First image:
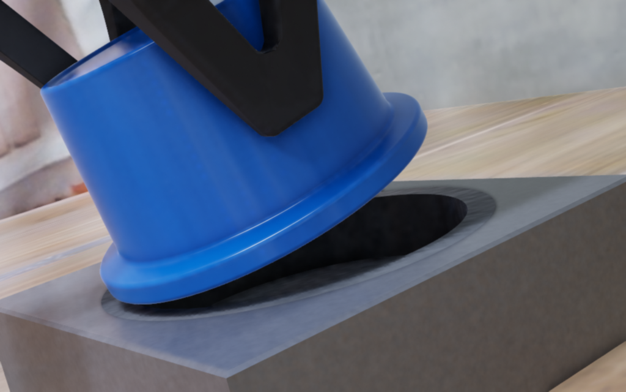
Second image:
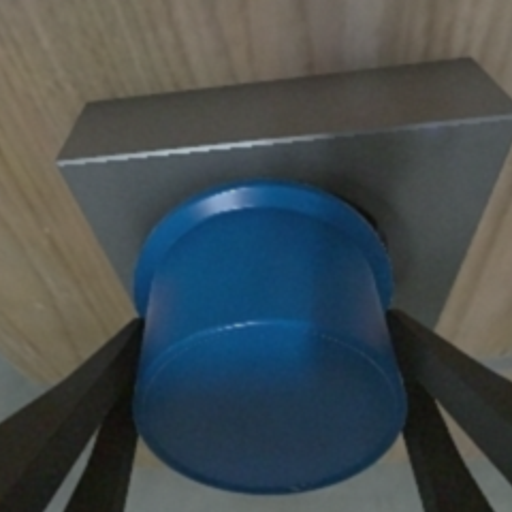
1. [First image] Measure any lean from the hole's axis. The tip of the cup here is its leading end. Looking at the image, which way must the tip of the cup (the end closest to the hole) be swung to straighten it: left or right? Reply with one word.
left

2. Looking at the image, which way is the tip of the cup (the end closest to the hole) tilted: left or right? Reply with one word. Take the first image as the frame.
right

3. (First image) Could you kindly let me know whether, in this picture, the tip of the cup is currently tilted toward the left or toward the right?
The tip is tilted toward the right.

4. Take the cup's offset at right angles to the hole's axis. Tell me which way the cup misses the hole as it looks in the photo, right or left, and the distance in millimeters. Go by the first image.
Left, 4.3 millimeters

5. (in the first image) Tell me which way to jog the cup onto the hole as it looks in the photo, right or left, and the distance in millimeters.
Right, 4.3 millimeters

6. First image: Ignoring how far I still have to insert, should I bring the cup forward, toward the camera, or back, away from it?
I should bring it back.

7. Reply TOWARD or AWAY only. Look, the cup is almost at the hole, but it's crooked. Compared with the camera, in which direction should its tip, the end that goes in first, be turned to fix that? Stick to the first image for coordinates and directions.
TOWARD

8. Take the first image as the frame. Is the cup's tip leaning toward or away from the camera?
It's leaning away from the camera.
